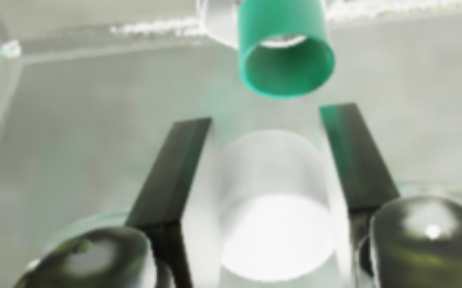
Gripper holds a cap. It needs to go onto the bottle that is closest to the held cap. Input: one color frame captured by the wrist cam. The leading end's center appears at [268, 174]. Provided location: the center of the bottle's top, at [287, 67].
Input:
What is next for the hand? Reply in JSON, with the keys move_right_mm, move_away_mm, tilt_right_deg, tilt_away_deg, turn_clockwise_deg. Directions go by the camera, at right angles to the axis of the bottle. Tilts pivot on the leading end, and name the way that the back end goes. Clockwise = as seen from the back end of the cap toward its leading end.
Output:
{"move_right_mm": 6.5, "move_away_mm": -12.7, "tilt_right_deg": -2, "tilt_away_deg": 17, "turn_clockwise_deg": 0}

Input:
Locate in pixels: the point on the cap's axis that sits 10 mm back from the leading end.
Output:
[273, 209]

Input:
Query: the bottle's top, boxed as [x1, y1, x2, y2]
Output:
[240, 31, 335, 98]

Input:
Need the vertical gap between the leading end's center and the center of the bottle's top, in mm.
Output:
17.7

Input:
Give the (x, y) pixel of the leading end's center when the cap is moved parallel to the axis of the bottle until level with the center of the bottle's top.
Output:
[262, 108]

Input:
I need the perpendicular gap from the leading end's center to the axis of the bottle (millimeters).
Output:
14.2
